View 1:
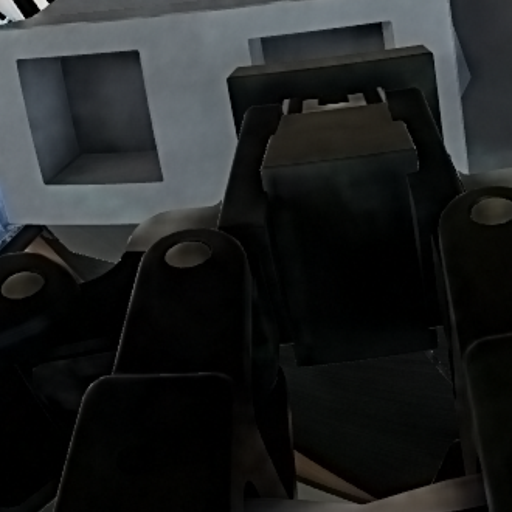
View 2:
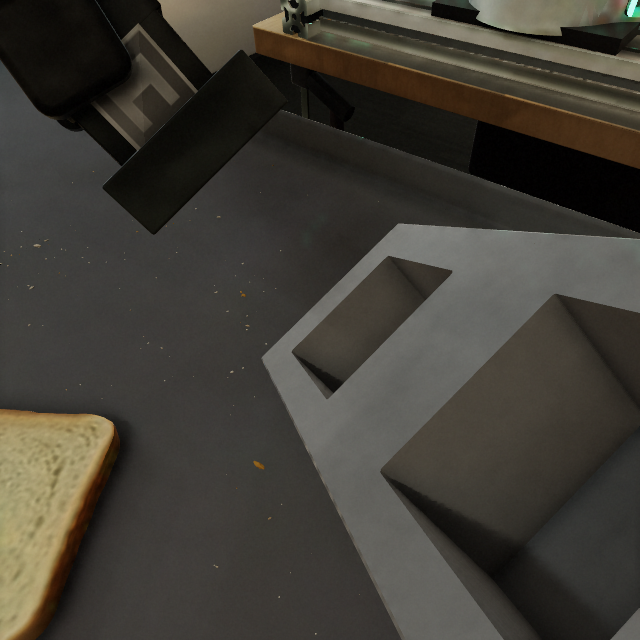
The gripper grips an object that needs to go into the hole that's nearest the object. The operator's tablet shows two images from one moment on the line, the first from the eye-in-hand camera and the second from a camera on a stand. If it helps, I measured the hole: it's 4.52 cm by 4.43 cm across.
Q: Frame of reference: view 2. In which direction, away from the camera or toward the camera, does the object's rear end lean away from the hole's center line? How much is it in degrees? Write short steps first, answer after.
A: If it were straight, the object would be seen about 91° from end-on
It's seen about 90° from end-on
Its rear end leans 91 - 90 = 1° toward the camera, so its leading end points away from the camera
So: 1° toward
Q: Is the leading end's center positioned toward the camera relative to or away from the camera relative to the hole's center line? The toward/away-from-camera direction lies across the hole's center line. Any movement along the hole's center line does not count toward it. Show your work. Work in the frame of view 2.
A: View 2: leading end at x=216, y=173, hole at x=362, y=316
View 1: leading end at x=342, y=144, hole at x=329, y=99
Let g be the gap along the axis, d the offset away from view 2's camera, and s the offset to the right in view 2
s ≈ -2.5 mm
In view 2 it looks 51.3 mm out along the axis: 0.93 g + 0.37 d = 51.3
In view 1 it looks 1.8 mm across the axis (right is positive): 1.0 d - 0.05 s = 1.8
Solving: g = 54.5 mm, d = 1.7 mm
So: Away
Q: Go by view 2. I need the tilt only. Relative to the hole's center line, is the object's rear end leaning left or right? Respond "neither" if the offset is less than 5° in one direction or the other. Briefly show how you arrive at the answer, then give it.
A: Leading end at x=216, y=173
20 mm back along its center line: x=155, y=110
If it were straight, that would be at x=156, y=108
The difference has a component of 1.8 px left
At about 4.18 px/mm, that's 1.8 / 4.18 = 0.4 mm
Its rear end leans asin(0.4 / 20) = 1° that way, so its leading end points right
So: neither
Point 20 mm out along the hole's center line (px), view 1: x=331, y=116
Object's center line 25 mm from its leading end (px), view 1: x=346, y=182
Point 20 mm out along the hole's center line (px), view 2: x=315, y=266
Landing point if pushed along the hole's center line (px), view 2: x=354, y=321
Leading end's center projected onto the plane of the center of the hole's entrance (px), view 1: x=334, y=91
